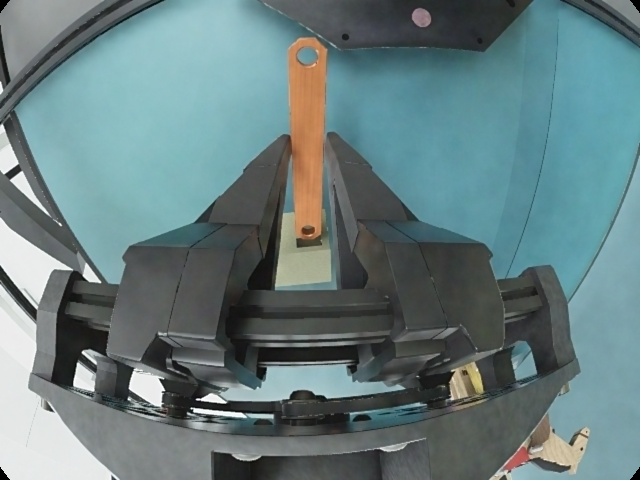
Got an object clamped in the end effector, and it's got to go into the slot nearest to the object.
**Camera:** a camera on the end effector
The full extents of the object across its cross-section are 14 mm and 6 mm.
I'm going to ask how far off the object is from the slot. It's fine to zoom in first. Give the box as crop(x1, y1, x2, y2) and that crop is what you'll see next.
crop(240, 160, 350, 270)
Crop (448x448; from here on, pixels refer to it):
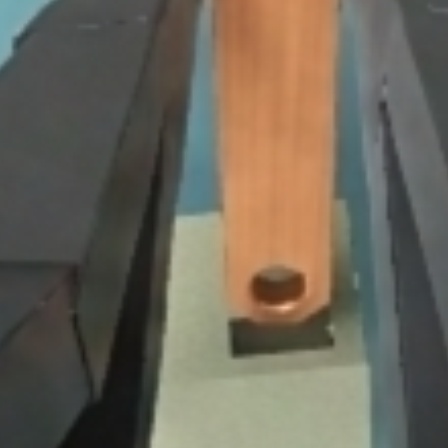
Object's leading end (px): [278, 308]
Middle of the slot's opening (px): [280, 333]
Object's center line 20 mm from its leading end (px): [277, 201]
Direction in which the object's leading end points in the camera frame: [-0.02, 0.67, 0.74]
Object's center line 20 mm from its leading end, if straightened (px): [265, 219]
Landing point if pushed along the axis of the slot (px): [279, 318]
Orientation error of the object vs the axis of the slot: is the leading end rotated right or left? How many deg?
5 deg left
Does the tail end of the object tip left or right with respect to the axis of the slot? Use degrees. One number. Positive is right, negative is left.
5
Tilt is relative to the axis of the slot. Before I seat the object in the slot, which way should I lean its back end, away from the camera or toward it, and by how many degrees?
Toward the camera, by 9 degrees.
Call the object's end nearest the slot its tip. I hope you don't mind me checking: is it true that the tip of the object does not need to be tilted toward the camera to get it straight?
Yes
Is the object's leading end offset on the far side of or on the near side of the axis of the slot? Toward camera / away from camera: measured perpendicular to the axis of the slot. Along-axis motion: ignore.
Far side
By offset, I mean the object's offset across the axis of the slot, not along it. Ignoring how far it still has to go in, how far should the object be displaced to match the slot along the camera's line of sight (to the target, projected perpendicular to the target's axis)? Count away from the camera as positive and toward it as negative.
-2.6 mm
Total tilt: 10 deg
